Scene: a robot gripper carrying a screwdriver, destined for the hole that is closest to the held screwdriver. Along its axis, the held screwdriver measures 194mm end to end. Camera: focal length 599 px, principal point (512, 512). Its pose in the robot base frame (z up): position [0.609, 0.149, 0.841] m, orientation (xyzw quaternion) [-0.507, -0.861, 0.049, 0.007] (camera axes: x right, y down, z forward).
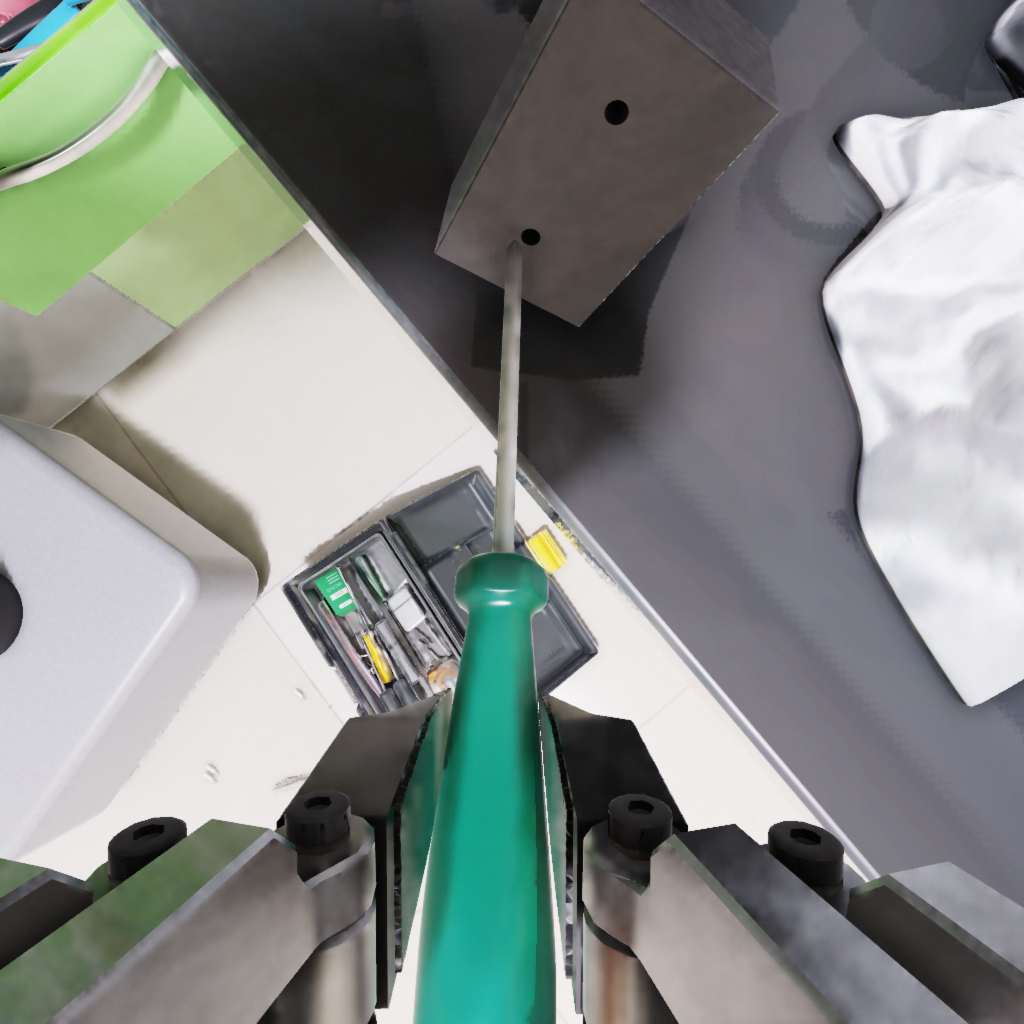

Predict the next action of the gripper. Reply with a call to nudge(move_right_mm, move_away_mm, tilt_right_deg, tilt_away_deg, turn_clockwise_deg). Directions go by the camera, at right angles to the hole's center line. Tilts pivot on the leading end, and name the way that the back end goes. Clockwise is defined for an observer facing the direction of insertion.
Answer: nudge(4.2, 1.3, -5, 0, 0)

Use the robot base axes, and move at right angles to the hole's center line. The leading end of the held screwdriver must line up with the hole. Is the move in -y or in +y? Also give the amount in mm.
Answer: 4.0 mm +y

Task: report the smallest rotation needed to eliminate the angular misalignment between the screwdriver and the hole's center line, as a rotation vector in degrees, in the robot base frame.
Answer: [2, 0, -5]

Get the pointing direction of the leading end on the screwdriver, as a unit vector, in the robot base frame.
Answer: [-0.82, -0.44, -0.36]

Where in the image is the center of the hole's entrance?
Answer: (530, 237)

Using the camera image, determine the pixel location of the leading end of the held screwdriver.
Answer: (514, 244)

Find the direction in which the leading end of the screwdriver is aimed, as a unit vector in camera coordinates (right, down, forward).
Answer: [0.03, -0.90, 0.44]

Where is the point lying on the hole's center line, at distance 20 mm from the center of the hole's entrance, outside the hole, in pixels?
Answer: (523, 285)

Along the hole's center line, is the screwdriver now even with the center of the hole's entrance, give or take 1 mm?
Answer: no

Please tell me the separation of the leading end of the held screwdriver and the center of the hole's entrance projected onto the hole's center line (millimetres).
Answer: 5.8

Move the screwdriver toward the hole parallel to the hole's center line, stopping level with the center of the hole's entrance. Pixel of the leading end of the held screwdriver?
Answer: (517, 230)

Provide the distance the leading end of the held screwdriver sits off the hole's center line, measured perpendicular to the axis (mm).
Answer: 4.4
